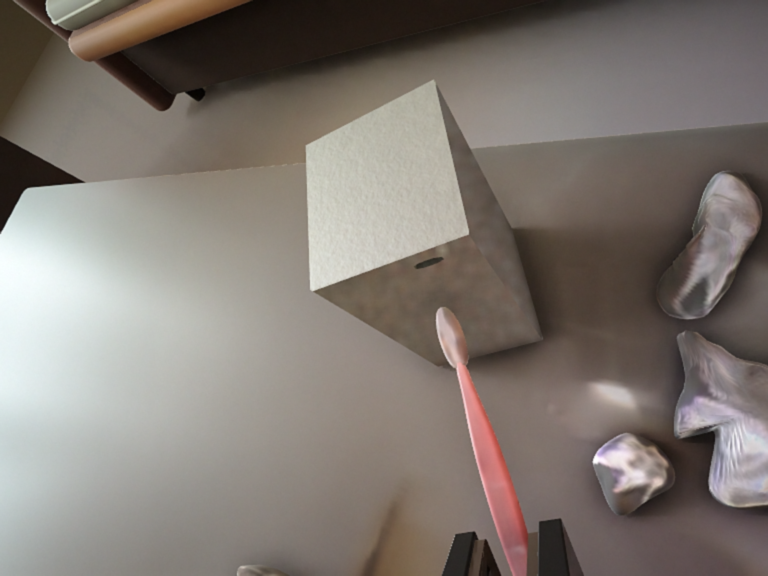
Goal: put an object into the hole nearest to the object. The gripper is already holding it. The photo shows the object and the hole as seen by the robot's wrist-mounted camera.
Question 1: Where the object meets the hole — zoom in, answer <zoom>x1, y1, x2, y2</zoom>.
<zoom>340, 220, 530, 410</zoom>
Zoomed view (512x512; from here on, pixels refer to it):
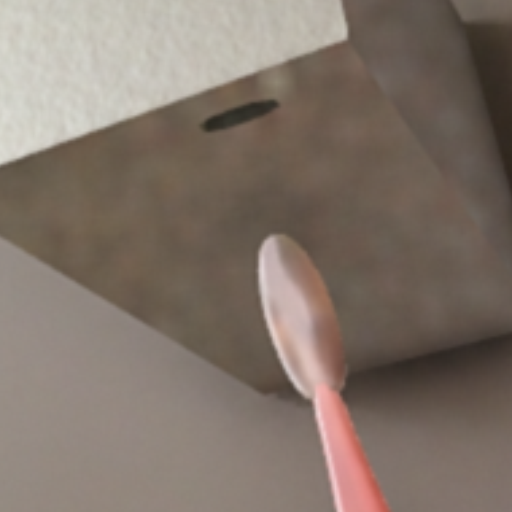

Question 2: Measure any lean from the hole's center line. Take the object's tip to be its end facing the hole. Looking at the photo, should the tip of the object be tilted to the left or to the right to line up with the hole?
To the right.

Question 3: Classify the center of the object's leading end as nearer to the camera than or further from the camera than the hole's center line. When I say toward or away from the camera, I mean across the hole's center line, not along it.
Further

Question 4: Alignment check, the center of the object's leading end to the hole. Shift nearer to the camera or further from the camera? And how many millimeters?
Nearer, 11.6 mm

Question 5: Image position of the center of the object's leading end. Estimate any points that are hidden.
(274,238)

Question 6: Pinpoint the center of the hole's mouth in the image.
(239,115)

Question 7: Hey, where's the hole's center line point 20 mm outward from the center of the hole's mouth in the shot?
(274,319)

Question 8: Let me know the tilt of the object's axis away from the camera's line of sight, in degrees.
65 deg

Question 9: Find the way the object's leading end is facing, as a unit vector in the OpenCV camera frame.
[-0.22, -0.85, 0.49]

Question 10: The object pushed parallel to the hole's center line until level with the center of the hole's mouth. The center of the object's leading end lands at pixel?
(262,170)

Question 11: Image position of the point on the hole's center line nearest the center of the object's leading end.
(251,188)

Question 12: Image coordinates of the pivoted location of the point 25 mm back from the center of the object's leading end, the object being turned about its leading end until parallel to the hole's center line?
(320,495)
